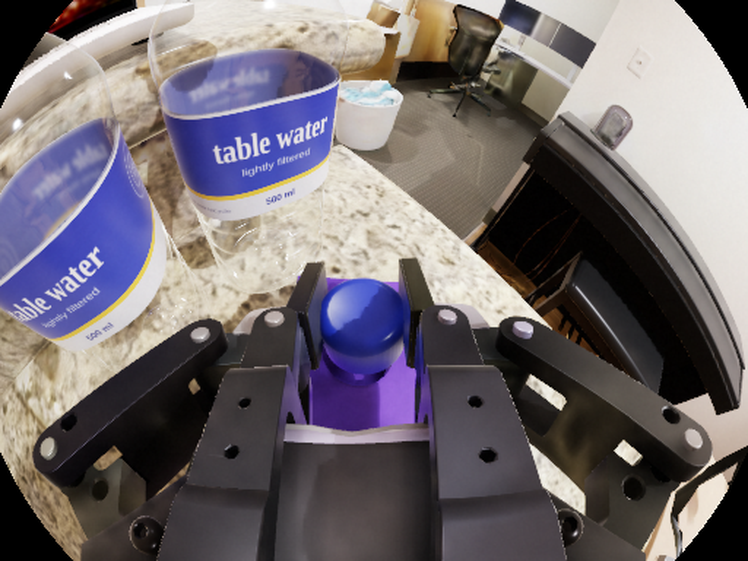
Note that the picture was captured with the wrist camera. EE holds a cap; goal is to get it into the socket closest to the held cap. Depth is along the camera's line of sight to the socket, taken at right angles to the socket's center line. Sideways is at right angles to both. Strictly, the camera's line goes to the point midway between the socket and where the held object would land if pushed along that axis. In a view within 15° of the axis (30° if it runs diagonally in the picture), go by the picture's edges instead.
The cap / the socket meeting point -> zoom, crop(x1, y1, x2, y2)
crop(290, 260, 440, 410)
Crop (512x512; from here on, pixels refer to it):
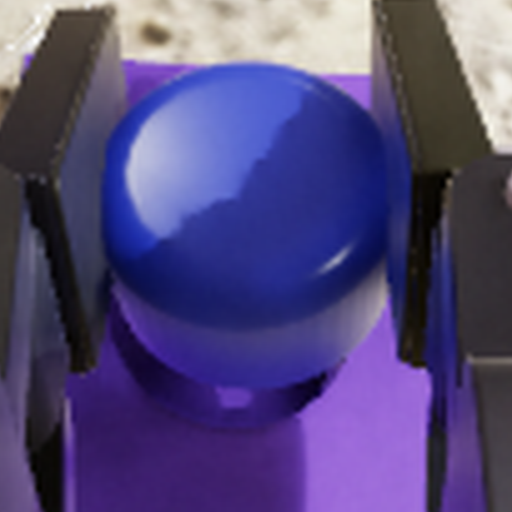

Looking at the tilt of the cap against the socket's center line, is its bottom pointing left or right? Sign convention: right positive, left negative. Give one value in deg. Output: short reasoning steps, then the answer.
Bottom at (252,261)
20 mm back along its center line: (241,166)
If it were straight, that would be at (286,194)
The difference has a component of 53.0 px left
At about 10.61 px/mm, that's 53.0 / 10.61 = 5.0 mm
Its upper end leans asin(5.0 / 20) = 14° that way, so its bottom points right
Final answer: 14

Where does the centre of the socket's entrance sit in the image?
(233,305)

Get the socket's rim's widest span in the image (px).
251

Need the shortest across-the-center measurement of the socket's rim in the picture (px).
234

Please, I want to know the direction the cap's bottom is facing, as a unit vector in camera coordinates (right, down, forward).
[0.02, 0.62, 0.79]

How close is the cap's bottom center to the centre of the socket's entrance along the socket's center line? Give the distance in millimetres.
19.1 mm

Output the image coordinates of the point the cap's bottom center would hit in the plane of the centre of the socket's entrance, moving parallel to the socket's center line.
(229,306)
